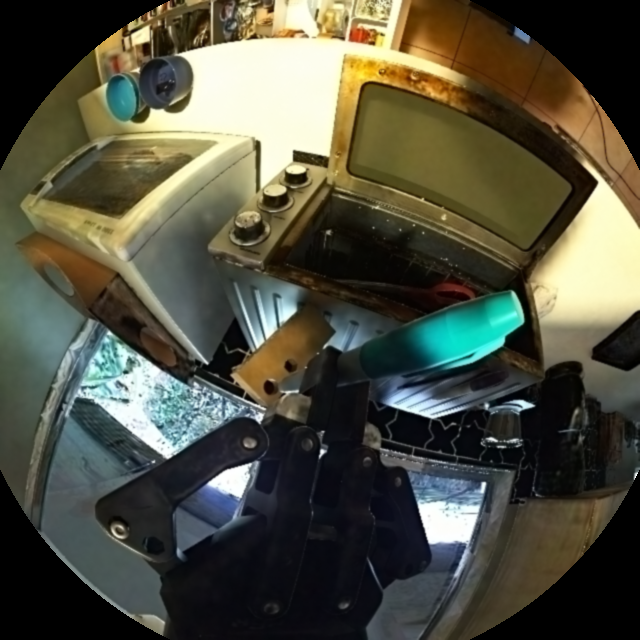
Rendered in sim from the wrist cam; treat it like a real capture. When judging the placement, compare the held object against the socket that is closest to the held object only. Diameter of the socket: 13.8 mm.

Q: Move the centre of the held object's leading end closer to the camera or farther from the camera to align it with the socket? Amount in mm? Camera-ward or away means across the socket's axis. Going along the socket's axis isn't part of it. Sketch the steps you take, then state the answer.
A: Leading end at (283, 386), socket at (271, 387)
Gap along the axis ≈ 33.3 mm
Pushed straight in, it lands at (269, 387)
Its miss has a component of 2.2 px closer to the camera
Scale that way ≈ 1.11 px/mm
Offset = 2.2 / 1.11 = 2.0 mm
Answer: Farther, 2.0 mm
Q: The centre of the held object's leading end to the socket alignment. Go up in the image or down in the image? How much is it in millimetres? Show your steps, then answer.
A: Leading end at (283, 386), socket at (271, 387)
Gap along the axis ≈ 33.3 mm
Pushed straight in, it lands at (269, 387)
Its miss has a component of 0.2 px down in the image
Scale that way ≈ 1.17 px/mm
Offset = 0.2 / 1.17 = 0.2 mm
Answer: Up, 0.2 mm
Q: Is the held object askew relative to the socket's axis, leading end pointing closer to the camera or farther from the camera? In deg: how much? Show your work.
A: Leading end at (283, 386)
50 mm back along its center line: (315, 377)
If it were straight, that would be at (318, 383)
The difference has a component of 2.0 px closer to the camera
At about 1.61 px/mm, that's 2.0 / 1.61 = 1.2 mm
Its back end leans asin(1.2 / 50) = 1° that way, so its leading end points farther from the camera
Answer: Farther, 1°
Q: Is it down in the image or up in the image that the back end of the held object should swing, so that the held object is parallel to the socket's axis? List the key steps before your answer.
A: Leading end at (283, 386)
50 mm back along its center line: (315, 377)
If it were straight, that would be at (318, 383)
The difference has a component of 5.4 px up in the image
At about 1.84 px/mm, that's 5.4 / 1.84 = 2.9 mm
Its back end leans asin(2.9 / 50) = 3° that way, so its leading end points down in the image
Answer: Down
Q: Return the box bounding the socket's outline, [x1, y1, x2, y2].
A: [263, 379, 278, 395]
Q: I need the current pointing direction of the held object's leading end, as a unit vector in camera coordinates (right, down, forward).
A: [-0.48, 0.33, 0.81]
